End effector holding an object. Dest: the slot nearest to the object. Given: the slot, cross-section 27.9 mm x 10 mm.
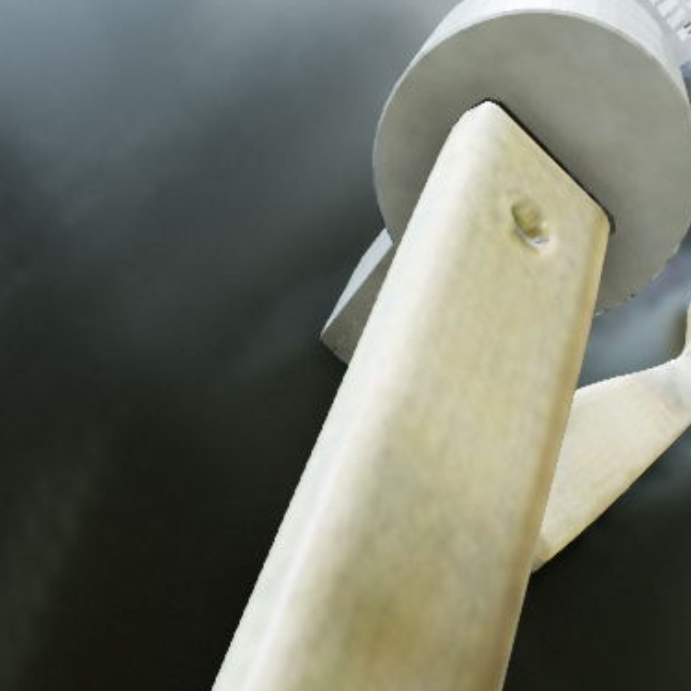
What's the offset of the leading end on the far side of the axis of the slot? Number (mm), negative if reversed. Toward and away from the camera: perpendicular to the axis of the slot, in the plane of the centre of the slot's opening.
-4.0
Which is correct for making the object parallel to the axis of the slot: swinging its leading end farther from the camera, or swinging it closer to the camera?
Farther
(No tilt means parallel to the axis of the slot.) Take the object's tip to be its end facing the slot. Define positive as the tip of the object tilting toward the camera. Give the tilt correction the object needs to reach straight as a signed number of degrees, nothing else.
-16.7
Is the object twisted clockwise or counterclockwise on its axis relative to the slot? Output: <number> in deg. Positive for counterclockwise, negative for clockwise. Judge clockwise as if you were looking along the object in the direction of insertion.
-0.4
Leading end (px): (536, 167)
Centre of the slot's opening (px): (532, 182)
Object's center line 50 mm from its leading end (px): (439, 442)
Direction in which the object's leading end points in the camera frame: [0.25, -0.72, 0.65]
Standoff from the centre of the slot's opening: 4.9 mm
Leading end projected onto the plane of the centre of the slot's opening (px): (538, 156)
